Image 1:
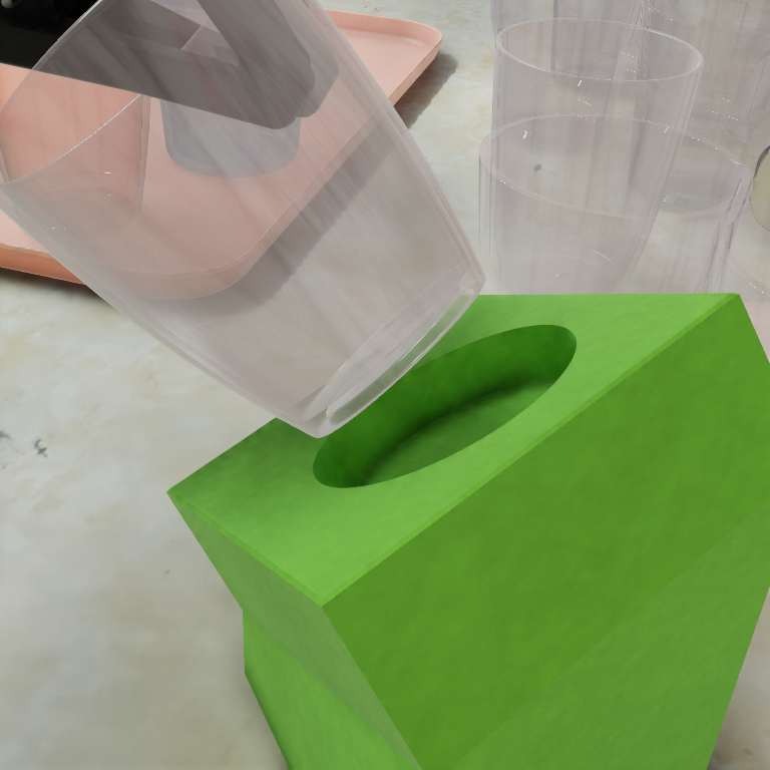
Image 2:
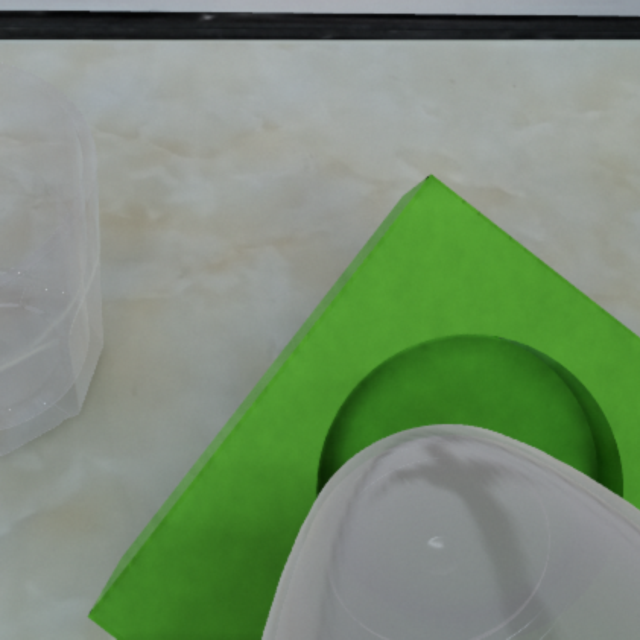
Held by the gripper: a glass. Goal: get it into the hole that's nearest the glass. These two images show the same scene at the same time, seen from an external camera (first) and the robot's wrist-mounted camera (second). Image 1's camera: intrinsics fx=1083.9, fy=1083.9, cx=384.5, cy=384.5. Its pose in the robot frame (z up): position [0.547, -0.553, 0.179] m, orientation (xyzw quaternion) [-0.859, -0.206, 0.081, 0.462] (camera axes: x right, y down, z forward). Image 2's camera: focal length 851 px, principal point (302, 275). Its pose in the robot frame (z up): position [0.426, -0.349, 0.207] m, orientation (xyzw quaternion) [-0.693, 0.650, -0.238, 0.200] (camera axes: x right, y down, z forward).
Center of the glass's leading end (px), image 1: (400, 357)
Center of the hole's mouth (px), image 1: (441, 401)
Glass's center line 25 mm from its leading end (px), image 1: (315, 267)
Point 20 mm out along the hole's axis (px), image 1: (393, 313)
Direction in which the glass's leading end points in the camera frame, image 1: [0.69, 0.72, 0.13]
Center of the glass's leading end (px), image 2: (437, 548)
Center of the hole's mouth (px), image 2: (471, 488)
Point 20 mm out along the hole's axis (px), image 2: (499, 516)
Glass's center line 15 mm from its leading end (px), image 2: (457, 601)
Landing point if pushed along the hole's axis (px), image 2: (428, 534)
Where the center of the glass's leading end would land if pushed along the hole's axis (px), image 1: (420, 393)

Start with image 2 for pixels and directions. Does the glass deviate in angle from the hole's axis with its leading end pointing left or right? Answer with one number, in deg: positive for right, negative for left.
-1

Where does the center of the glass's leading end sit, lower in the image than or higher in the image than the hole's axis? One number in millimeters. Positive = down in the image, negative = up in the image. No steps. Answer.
8.2

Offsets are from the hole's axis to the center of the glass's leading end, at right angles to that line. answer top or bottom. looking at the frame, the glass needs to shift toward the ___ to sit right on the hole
top

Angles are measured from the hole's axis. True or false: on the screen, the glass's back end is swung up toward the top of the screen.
False

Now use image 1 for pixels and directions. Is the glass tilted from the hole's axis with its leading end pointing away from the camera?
No

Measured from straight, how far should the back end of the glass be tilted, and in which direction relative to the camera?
8°, toward the camera
